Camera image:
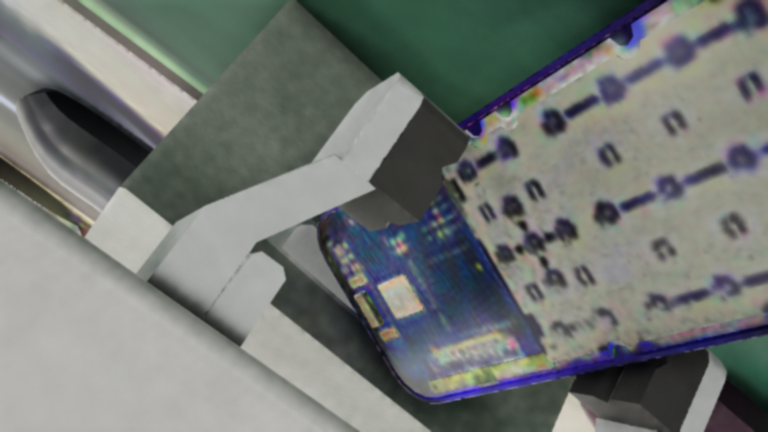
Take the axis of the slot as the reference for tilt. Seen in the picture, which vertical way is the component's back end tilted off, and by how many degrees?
Up, 4.8°
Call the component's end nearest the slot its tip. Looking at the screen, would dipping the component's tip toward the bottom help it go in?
No
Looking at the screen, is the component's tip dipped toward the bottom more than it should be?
Yes
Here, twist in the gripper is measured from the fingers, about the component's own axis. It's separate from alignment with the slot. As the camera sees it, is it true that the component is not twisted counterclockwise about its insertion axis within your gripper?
Yes
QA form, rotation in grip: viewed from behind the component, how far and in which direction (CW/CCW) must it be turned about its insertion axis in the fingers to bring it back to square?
25.3° CCW
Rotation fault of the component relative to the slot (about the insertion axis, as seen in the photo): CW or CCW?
CW
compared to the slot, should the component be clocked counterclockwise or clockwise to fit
counterclockwise
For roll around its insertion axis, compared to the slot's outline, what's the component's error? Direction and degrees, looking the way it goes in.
Clockwise 22.6°
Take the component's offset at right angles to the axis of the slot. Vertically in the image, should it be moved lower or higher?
Higher
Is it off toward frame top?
No
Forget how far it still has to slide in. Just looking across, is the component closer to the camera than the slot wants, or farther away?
closer
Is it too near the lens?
Yes
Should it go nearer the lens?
No
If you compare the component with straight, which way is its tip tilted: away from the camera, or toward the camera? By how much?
Toward the camera, 6.5 degrees
